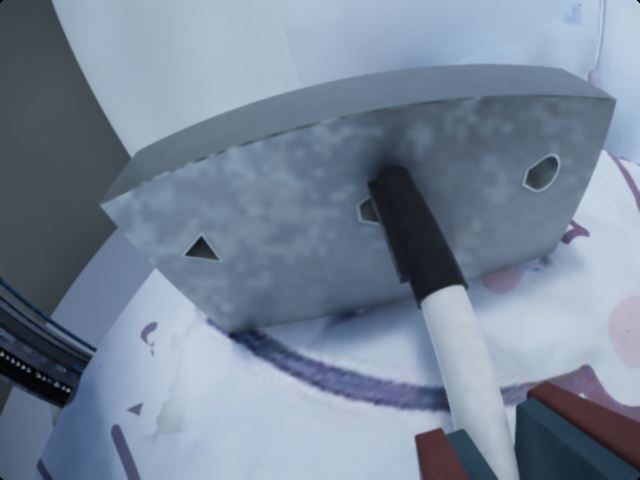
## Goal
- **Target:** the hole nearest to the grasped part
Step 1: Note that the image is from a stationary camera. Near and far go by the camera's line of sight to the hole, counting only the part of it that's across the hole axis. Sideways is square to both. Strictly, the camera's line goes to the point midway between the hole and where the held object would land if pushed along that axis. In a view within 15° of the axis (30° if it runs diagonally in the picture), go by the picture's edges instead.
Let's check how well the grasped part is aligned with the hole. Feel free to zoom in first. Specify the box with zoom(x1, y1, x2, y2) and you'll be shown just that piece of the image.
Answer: zoom(200, 40, 500, 340)
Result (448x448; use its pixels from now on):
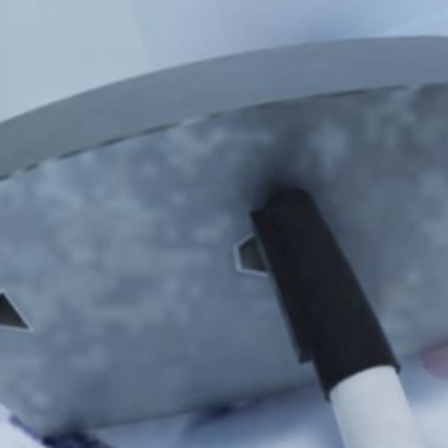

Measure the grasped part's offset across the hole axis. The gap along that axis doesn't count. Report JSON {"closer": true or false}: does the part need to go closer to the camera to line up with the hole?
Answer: {"closer": false}

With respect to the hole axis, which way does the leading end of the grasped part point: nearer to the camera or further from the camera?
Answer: nearer

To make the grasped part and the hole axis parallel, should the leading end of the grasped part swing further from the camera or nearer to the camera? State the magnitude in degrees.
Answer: further, 6 degrees
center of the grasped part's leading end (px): [281, 209]
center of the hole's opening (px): [281, 248]
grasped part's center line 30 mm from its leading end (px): [345, 359]
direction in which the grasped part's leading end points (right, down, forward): [-0.14, -0.79, 0.60]
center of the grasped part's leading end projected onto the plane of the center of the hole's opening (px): [278, 203]
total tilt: 6 degrees
